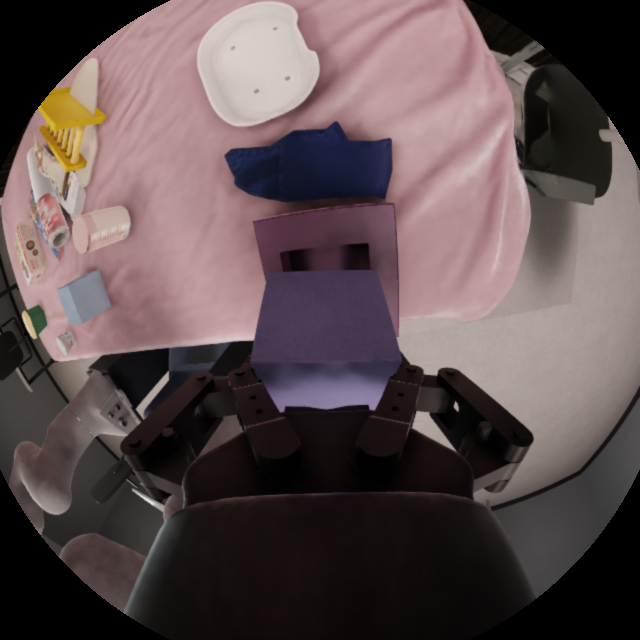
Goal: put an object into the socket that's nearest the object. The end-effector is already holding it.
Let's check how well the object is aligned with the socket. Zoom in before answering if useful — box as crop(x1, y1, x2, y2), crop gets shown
crop(240, 210, 520, 490)
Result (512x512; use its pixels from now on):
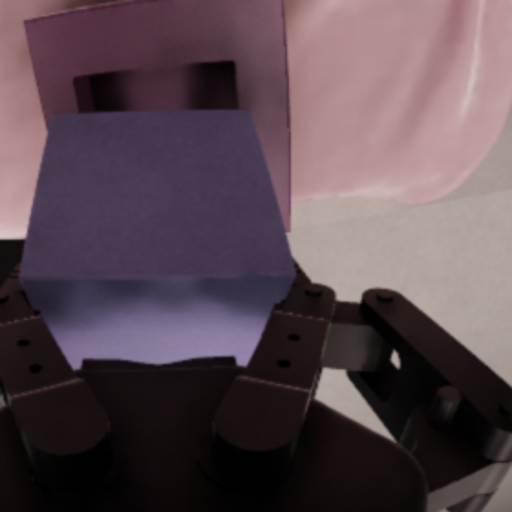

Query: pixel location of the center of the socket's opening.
(161, 144)

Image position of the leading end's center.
(152, 181)

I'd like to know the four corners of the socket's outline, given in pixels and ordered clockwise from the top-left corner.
(71, 77), (235, 59), (244, 209), (100, 216)

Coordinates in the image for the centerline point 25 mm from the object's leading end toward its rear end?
(154, 228)

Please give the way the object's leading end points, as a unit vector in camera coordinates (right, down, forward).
[-0.01, -0.72, 0.69]

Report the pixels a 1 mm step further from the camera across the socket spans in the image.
2.0

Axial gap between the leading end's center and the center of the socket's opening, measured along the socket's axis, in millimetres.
29.3 mm

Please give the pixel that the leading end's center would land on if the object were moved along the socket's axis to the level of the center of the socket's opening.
(161, 153)

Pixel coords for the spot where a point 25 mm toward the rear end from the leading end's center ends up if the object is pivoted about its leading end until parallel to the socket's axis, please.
(142, 212)

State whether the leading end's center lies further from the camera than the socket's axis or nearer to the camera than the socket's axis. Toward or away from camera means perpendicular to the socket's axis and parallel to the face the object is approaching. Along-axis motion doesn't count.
further

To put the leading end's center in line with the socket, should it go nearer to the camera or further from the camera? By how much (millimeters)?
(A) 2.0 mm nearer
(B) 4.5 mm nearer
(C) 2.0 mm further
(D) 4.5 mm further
B

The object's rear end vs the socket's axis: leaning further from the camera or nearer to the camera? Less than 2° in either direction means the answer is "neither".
further

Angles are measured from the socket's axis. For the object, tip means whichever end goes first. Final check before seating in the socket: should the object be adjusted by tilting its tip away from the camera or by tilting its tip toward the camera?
It should be adjusted by tilting its tip 15° away from the camera.

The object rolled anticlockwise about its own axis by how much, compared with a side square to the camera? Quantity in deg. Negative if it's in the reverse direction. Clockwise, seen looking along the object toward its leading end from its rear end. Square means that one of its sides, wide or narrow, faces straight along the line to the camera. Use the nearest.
0

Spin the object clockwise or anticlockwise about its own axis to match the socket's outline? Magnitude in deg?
8° anticlockwise

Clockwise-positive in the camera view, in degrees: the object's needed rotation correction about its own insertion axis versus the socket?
-8°

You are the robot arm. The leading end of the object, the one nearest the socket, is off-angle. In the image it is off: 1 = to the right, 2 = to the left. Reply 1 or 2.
2

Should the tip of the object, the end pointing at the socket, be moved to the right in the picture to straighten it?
Yes
